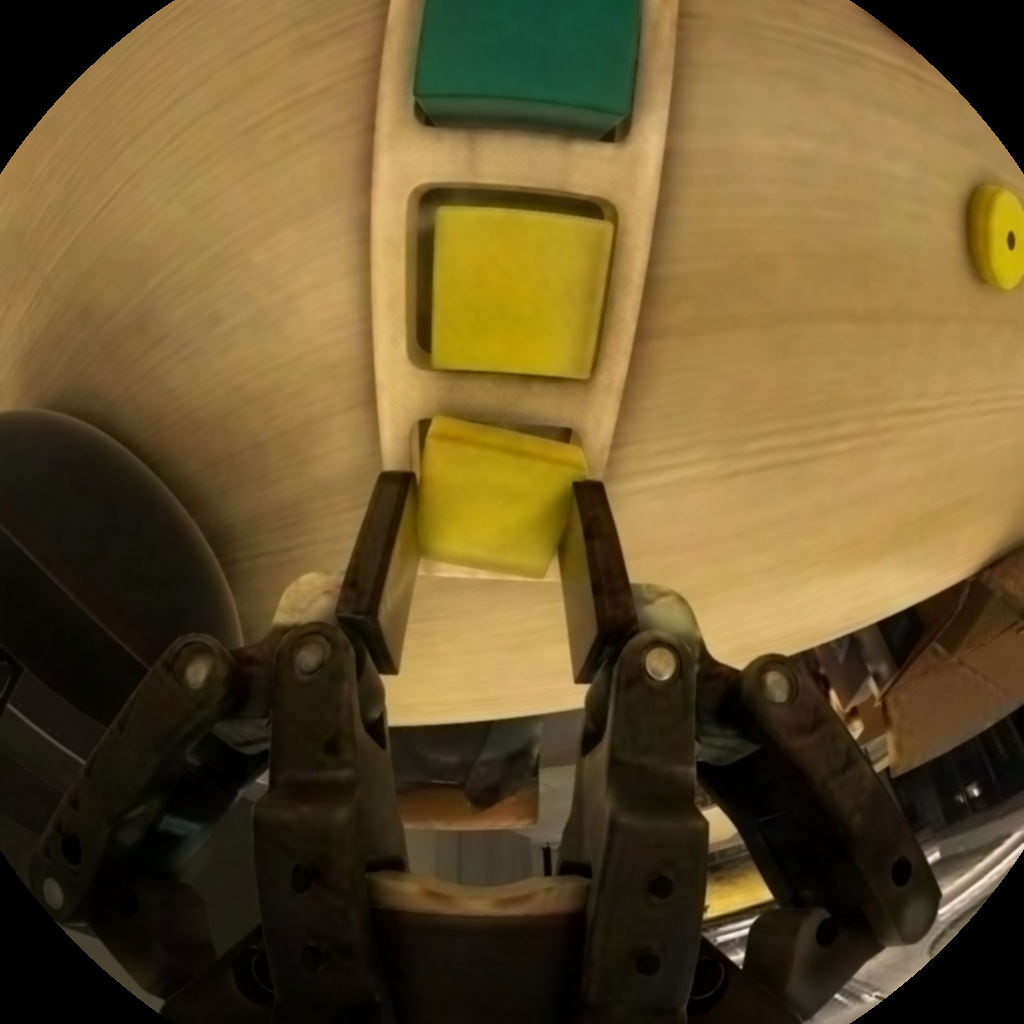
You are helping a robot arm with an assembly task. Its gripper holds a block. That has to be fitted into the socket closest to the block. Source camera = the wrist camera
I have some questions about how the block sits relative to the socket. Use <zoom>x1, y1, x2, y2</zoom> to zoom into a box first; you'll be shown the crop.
<zoom>350, 290, 730, 670</zoom>
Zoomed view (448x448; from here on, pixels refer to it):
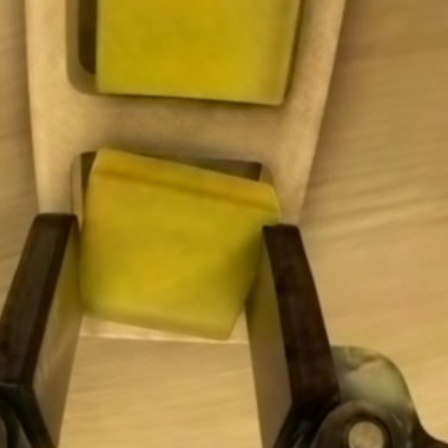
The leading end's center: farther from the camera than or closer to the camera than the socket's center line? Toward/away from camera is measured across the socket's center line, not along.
Closer
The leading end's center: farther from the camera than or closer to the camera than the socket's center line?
Closer
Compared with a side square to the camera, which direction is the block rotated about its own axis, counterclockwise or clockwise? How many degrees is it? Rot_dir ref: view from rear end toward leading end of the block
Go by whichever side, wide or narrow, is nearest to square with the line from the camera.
10° clockwise
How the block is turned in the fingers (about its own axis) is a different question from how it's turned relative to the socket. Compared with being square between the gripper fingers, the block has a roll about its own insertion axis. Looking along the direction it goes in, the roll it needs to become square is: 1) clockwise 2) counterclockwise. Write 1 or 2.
2
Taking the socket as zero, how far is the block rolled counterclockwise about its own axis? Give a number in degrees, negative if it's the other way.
-9
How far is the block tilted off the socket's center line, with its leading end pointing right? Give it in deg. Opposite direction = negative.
+1
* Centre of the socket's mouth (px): (167, 240)
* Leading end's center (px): (168, 235)
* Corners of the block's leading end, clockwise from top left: (99, 144), (273, 183), (225, 308), (77, 281)
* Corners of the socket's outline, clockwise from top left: (68, 151), (276, 163), (246, 312), (78, 303)
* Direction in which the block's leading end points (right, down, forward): [-0.01, -0.60, 0.80]
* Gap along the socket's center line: 5.0 mm
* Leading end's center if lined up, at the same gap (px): (166, 254)
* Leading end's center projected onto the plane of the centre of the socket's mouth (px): (169, 221)
